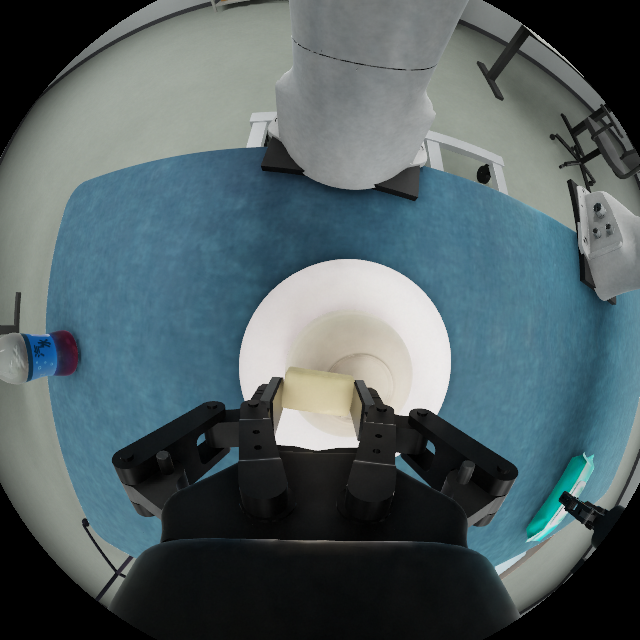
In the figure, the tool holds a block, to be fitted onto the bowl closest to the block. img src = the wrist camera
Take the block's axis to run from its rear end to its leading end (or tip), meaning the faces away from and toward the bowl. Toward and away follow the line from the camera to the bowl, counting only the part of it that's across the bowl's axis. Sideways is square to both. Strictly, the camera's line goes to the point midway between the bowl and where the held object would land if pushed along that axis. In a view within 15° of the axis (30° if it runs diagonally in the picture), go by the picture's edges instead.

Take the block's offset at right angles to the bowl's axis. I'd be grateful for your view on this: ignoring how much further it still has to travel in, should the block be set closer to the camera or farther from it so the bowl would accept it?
farther
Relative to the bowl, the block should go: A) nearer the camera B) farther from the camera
B
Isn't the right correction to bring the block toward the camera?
No
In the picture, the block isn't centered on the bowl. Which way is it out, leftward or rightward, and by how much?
Leftward, 25.7 mm
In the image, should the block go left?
No
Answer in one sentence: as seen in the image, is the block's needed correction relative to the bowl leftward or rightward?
Its needed correction is rightward.
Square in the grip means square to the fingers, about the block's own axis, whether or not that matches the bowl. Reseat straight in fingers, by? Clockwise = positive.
-7°
